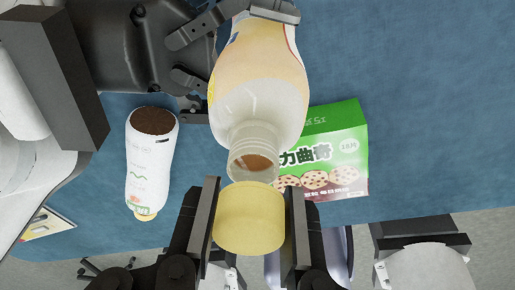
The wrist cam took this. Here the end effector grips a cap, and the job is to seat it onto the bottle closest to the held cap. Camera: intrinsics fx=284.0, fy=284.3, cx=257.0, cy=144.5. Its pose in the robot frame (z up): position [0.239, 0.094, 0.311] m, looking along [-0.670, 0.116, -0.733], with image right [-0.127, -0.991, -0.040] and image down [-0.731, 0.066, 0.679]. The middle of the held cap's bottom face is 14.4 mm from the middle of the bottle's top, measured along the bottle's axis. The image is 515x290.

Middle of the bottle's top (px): (252, 171)
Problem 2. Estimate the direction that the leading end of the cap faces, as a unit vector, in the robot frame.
[0.00, -0.01, -1.00]
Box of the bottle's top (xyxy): [226, 152, 279, 188]
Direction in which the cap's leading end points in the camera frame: [0.05, -0.68, 0.73]
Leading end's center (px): (250, 202)
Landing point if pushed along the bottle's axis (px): (252, 178)
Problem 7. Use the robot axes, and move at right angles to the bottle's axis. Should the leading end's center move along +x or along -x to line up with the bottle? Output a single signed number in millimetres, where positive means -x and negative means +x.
-4.9
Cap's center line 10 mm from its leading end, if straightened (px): (249, 221)
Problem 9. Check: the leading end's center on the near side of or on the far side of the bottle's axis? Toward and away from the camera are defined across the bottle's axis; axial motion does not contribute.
Far side
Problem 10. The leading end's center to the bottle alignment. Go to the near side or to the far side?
Near side
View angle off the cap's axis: 54 degrees
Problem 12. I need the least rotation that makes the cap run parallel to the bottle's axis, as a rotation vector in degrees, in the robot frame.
[0, 0, 0]
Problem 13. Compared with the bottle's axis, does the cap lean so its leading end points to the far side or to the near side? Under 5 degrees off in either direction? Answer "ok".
ok
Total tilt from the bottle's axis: 0 degrees
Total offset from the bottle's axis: 5.0 mm
